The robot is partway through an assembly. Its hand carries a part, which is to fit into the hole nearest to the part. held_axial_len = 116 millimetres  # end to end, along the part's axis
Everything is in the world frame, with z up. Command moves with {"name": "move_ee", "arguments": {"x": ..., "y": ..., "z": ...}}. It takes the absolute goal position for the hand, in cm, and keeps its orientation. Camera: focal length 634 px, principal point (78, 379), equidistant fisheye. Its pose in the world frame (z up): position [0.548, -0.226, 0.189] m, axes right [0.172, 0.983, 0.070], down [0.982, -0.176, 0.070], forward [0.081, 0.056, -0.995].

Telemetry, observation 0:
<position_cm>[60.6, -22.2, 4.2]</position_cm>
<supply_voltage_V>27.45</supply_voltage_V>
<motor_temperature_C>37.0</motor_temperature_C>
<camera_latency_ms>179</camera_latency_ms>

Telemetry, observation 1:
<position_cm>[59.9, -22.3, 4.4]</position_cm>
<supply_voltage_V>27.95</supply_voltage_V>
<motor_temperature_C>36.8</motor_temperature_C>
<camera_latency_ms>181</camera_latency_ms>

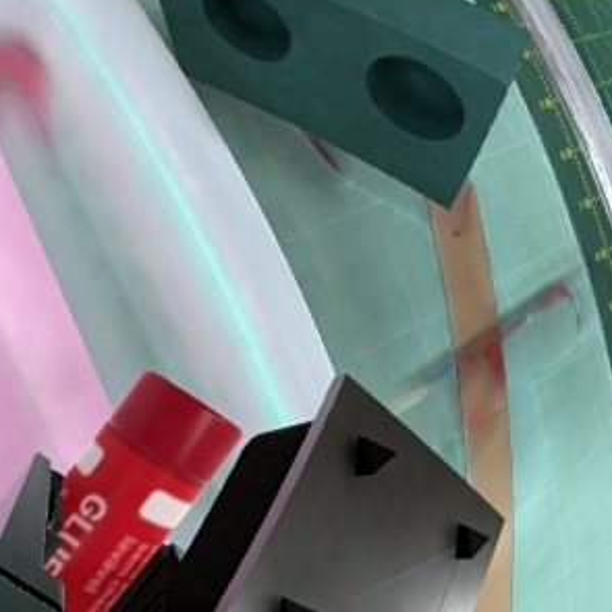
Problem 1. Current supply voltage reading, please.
27.95 V
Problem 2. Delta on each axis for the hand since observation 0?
[-0.7, -0.1, 0.2]
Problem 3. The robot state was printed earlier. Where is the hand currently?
[59.9, -22.3, 4.4]
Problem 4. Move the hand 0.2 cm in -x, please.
{"name": "move_ee", "arguments": {"x": 59.7, "y": -22.3, "z": 4.4}}
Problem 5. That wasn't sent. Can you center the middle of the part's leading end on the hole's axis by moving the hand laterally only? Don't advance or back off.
{"name": "move_ee", "arguments": {"x": 60.3, "y": -22.0, "z": 4.6}}
